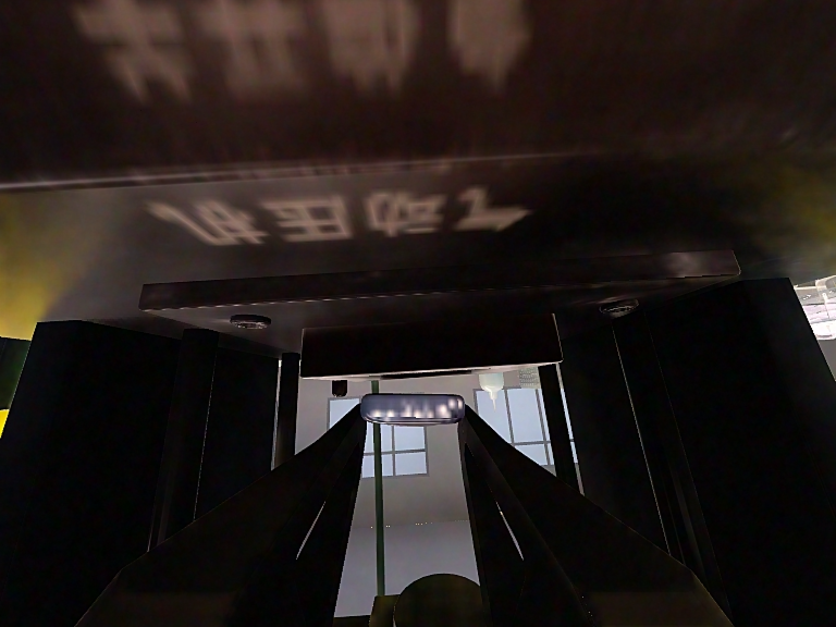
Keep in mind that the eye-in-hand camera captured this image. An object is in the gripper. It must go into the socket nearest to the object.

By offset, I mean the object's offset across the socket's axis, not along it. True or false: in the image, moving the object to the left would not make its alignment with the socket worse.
False
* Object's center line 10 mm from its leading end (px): (411, 420)
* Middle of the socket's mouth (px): (428, 374)
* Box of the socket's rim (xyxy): [360, 367, 500, 379]
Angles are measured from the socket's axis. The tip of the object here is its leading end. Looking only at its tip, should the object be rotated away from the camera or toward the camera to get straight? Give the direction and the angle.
Toward the camera, 4°
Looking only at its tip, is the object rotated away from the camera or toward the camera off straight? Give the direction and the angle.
Away from the camera, 4°
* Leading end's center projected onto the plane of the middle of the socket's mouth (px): (411, 376)
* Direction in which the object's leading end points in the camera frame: [0.01, -0.95, 0.33]
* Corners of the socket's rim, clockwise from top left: (360, 376), (500, 367), (472, 374), (381, 379)
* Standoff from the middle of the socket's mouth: 8 mm
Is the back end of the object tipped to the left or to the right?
left
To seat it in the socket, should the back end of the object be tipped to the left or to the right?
right
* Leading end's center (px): (412, 395)
